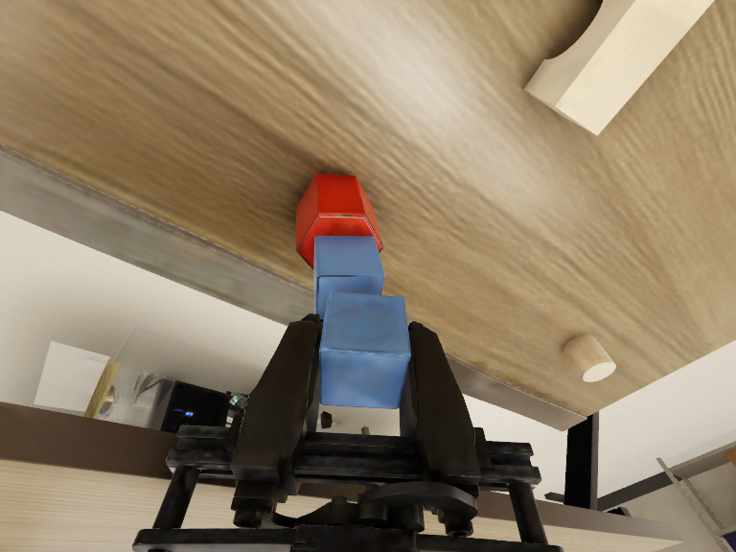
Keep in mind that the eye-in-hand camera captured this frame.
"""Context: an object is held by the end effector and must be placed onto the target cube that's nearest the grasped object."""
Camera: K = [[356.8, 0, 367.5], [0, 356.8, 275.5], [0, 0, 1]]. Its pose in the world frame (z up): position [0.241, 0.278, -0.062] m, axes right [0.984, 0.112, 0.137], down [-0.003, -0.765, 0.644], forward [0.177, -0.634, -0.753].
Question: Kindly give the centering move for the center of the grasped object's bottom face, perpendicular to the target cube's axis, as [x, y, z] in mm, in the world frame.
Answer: [-4.9, -0.3, 0.0]
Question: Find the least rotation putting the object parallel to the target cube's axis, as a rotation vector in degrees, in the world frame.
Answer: [4, 9, 0]
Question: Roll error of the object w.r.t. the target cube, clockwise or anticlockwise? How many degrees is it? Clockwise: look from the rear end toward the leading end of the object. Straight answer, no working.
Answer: Anticlockwise, 1.5°
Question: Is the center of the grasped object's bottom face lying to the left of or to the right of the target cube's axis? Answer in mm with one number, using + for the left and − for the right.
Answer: -5
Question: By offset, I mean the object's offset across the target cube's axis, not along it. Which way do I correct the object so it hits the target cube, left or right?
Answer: left
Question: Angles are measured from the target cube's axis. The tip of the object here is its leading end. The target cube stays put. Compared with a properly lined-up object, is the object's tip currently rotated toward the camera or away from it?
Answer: The tip is rotated 5.8° away from the camera.
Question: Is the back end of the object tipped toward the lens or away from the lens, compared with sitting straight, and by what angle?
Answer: Toward the lens, 5.8°
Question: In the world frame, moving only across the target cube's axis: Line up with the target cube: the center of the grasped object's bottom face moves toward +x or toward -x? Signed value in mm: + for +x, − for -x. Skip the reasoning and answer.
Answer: -5
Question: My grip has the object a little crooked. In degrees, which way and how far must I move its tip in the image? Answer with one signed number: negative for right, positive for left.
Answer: 8.0°
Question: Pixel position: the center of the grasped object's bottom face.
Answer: (363, 322)
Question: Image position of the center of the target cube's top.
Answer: (348, 301)
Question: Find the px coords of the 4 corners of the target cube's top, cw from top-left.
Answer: (316, 274), (386, 274), (376, 324), (315, 326)
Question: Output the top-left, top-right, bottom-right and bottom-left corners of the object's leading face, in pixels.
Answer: (328, 291), (405, 296), (395, 350), (327, 345)
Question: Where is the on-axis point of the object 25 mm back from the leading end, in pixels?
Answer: (362, 371)
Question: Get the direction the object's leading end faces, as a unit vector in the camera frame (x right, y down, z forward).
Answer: [0.01, -0.58, 0.81]
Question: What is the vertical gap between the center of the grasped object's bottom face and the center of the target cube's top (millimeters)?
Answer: 13 mm
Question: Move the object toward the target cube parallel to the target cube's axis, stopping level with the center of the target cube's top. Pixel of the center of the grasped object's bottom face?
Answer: (360, 300)
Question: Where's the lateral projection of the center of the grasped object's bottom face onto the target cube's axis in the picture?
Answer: (351, 323)
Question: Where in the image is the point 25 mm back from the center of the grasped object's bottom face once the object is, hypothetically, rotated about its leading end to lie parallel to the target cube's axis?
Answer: (373, 375)
